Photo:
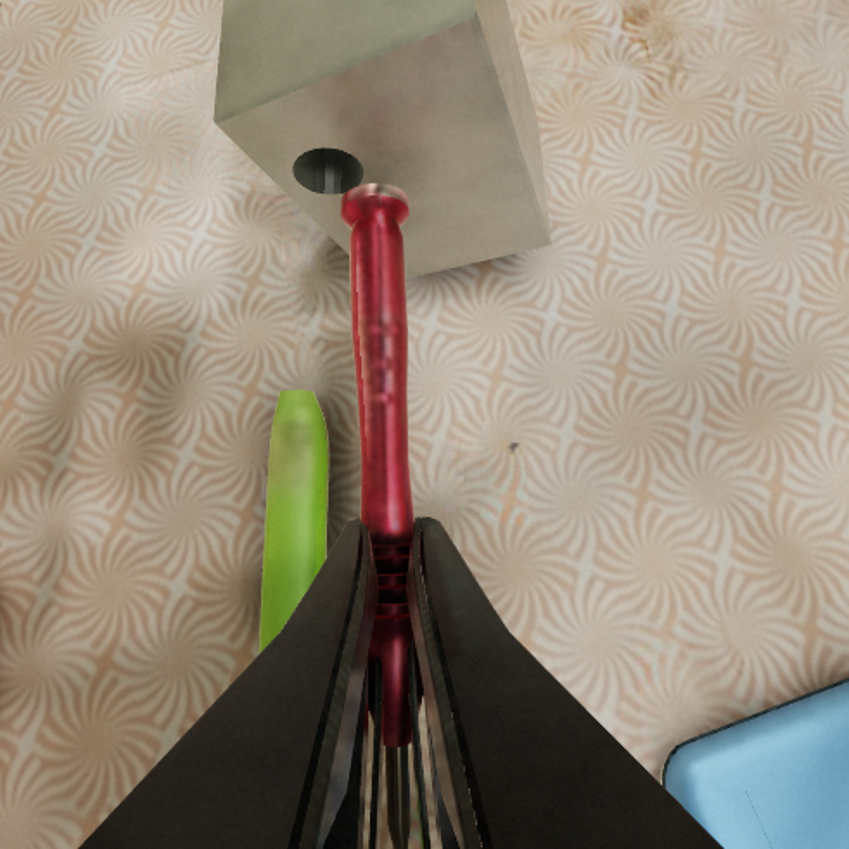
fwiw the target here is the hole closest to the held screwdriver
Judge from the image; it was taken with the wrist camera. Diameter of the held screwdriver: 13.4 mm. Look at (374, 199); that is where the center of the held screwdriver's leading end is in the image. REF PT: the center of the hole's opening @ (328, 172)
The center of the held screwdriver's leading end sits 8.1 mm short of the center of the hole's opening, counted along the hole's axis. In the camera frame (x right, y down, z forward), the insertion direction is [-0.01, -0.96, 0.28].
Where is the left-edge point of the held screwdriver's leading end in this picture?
(340, 199)
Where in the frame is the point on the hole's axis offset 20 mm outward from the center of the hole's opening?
(327, 259)
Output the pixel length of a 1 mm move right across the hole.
4.9
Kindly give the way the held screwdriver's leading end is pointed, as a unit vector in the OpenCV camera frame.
[-0.04, -0.97, 0.23]
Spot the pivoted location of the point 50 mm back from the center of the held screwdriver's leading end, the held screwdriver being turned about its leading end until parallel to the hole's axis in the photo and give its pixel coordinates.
(377, 450)
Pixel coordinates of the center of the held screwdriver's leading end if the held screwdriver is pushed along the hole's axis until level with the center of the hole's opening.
(374, 164)
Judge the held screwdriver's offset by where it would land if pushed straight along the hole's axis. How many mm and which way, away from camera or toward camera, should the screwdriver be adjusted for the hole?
2.9 mm away from the camera.
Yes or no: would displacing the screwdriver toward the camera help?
No
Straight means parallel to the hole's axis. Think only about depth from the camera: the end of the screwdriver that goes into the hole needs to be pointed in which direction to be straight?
Away from the camera
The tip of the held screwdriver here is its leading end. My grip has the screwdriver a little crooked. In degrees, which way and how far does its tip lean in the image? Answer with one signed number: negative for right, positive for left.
2°
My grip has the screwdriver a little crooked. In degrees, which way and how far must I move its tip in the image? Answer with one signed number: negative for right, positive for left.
-2°
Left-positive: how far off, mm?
-9.3 mm
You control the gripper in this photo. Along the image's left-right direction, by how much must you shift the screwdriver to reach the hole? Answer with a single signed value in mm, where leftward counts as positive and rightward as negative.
+9.3 mm
